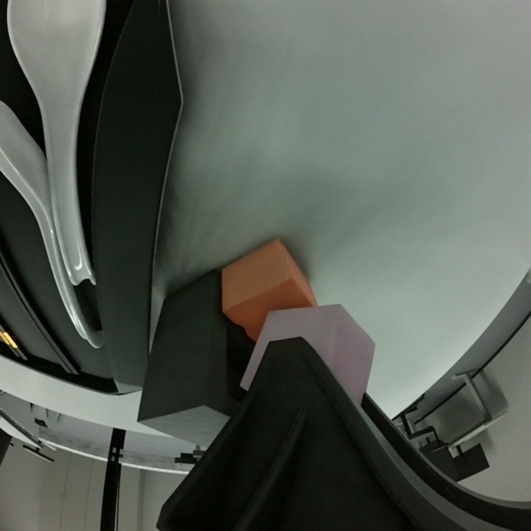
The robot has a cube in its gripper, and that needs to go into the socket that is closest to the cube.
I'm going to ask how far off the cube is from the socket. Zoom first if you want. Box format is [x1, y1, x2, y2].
[220, 260, 430, 470]
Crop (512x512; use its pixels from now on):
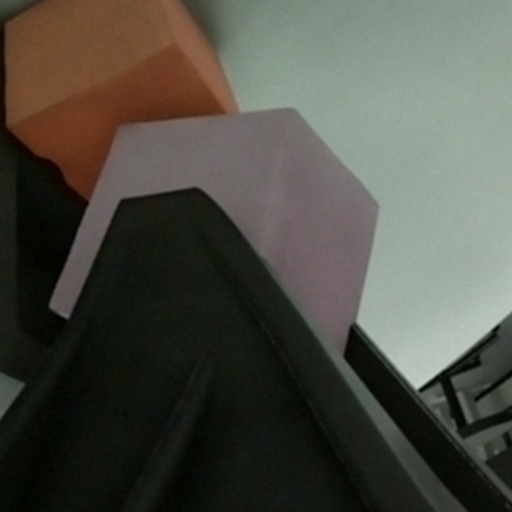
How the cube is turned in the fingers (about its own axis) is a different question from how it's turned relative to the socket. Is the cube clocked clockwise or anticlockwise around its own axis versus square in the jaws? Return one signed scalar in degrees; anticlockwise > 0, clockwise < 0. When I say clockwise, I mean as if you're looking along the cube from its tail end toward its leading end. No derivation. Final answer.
0
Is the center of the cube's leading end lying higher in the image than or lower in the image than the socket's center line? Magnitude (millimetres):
0.5 mm lower
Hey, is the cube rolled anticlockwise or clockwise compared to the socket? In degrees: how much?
1° anticlockwise
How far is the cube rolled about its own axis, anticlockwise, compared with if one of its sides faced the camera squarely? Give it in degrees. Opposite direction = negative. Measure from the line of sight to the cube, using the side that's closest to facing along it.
-18
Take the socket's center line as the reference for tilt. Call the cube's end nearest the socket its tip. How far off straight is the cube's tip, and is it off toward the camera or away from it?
26°, away from the camera
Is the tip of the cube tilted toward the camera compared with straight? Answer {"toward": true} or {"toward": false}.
{"toward": false}
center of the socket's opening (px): [78, 278]
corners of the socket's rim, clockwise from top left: [16, 155], [120, 241], [140, 390], [16, 330]
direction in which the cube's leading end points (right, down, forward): [-0.69, 0.18, 0.70]
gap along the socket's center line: 14.7 mm
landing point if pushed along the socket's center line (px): [79, 280]
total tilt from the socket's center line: 33°
